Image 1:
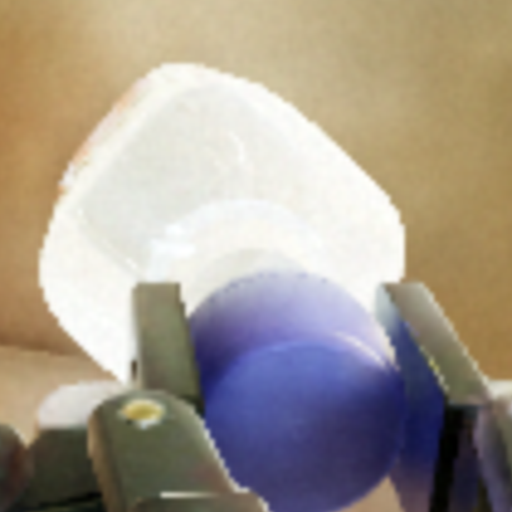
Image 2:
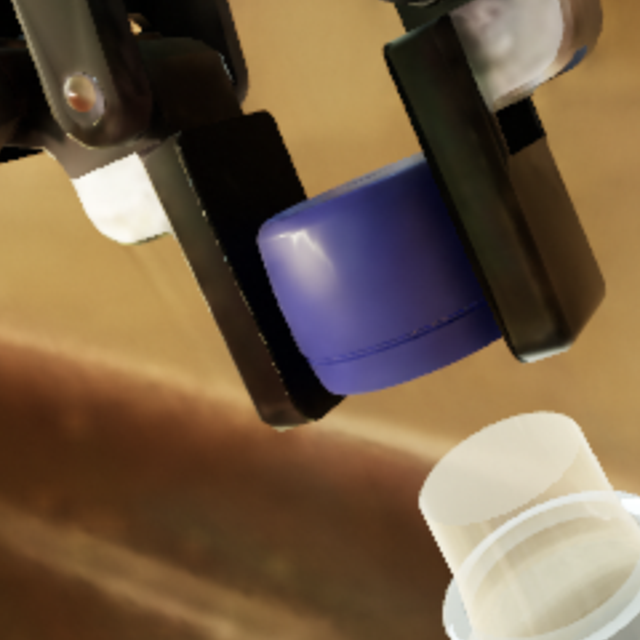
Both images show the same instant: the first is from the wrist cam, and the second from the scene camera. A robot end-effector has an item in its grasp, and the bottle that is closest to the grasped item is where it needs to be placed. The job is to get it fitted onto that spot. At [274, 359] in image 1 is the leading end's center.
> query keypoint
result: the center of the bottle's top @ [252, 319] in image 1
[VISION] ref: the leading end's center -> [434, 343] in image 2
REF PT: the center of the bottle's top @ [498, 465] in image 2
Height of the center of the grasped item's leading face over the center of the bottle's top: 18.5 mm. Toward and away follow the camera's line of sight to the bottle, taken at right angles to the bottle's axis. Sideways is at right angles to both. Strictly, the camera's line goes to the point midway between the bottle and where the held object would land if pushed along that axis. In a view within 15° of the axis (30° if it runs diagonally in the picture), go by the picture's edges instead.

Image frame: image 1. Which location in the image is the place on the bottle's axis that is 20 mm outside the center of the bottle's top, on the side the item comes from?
[269, 351]
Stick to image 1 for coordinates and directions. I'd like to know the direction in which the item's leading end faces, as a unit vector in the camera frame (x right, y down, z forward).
[-0.01, -0.38, 0.92]
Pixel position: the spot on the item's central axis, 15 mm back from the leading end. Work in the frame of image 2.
[385, 232]
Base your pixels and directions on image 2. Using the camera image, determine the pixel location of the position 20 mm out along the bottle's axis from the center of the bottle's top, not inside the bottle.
[432, 337]
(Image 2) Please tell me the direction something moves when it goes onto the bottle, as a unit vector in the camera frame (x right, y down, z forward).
[0.41, 0.83, 0.37]
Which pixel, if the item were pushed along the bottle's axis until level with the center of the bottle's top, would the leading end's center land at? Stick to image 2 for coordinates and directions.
[495, 459]
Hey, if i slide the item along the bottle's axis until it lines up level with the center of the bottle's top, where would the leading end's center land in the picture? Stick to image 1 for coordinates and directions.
[258, 328]
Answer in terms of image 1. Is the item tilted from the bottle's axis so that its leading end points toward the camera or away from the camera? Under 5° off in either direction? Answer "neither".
Toward
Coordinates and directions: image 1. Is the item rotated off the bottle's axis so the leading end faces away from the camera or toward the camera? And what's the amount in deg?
8.8° toward
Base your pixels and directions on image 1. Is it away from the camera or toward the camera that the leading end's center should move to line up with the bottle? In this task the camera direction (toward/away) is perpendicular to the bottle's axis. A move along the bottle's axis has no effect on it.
Toward
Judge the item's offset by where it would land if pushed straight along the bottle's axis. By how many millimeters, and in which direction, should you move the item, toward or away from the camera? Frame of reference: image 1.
2 mm toward the camera
